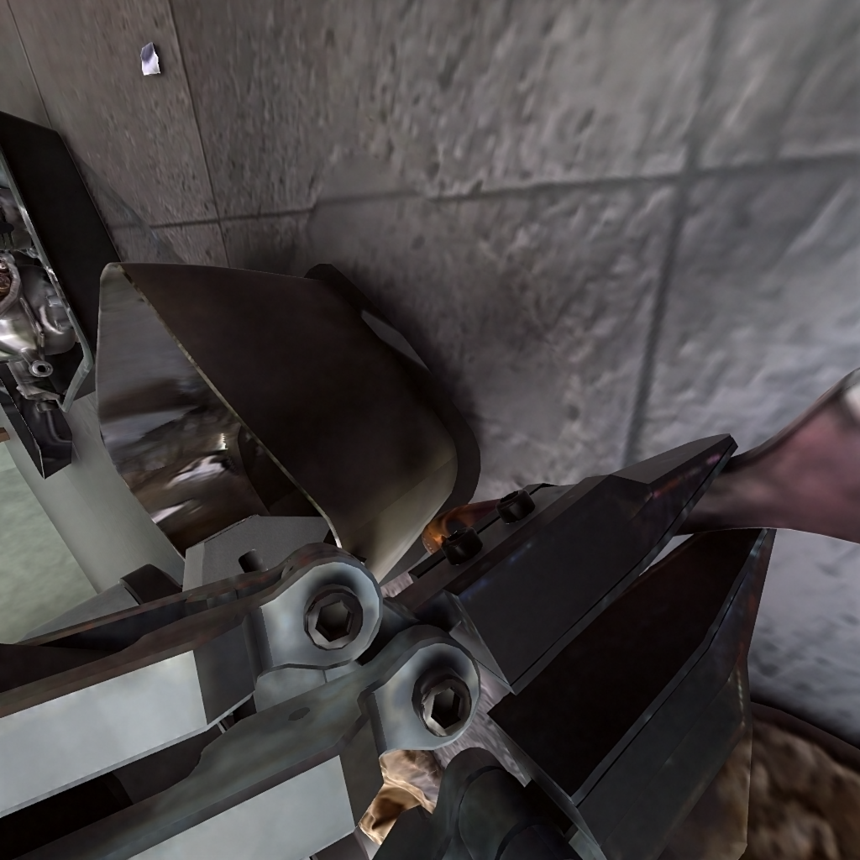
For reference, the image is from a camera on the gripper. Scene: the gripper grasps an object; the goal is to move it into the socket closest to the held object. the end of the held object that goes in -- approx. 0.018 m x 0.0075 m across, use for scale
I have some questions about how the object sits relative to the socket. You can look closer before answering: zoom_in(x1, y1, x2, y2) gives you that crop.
zoom_in(100, 370, 470, 740)
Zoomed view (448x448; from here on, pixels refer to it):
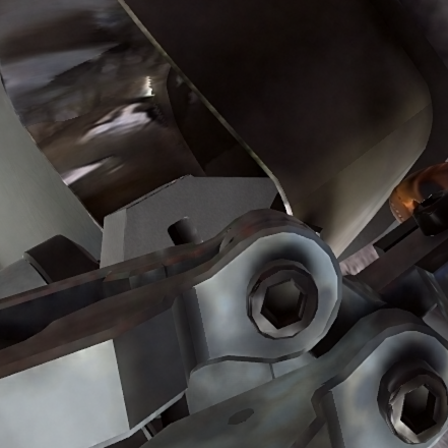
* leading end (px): (399, 207)
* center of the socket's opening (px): (187, 240)
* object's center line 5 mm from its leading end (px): (409, 205)
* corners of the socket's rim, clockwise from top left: (165, 228), (188, 214), (209, 252), (187, 267)
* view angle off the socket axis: 18.3 degrees
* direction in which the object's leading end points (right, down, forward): [-0.54, 0.30, 0.78]
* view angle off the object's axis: 33.4 degrees
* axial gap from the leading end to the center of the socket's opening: 172.7 mm
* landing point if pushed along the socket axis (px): (193, 240)
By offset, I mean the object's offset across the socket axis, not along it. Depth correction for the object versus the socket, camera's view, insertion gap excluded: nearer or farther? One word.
nearer
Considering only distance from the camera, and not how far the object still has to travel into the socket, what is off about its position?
It is too far from the camera
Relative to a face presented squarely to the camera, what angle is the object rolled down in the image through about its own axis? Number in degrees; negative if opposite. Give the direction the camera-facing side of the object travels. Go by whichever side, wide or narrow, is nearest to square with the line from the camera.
26.3
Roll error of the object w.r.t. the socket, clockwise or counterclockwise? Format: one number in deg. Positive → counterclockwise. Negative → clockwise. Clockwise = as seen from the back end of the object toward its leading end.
1.1
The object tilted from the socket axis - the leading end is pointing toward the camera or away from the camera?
away
